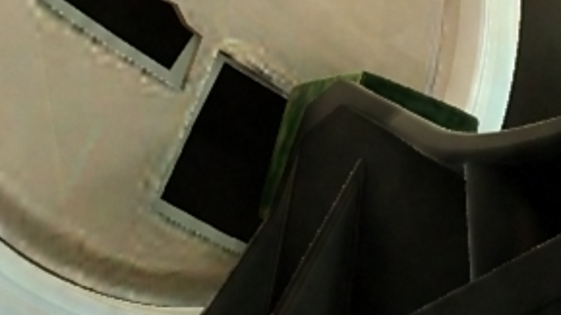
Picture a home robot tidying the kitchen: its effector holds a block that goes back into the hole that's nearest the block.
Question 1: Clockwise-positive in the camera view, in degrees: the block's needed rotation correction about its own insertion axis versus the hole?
7°
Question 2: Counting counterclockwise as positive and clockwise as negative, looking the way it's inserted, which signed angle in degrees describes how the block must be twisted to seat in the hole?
-7°
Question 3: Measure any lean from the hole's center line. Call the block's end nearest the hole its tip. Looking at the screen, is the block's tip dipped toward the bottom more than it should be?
Yes
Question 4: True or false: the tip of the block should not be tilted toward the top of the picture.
False
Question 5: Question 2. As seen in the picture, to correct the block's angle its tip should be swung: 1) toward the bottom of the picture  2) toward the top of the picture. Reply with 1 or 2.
2
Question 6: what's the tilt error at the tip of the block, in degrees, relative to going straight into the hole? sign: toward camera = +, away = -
-13°
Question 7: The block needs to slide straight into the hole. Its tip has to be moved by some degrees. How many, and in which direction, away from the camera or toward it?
13 degrees, toward the camera.
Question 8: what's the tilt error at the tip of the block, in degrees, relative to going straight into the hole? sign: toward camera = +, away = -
-13°
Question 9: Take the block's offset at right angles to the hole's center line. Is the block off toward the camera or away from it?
away
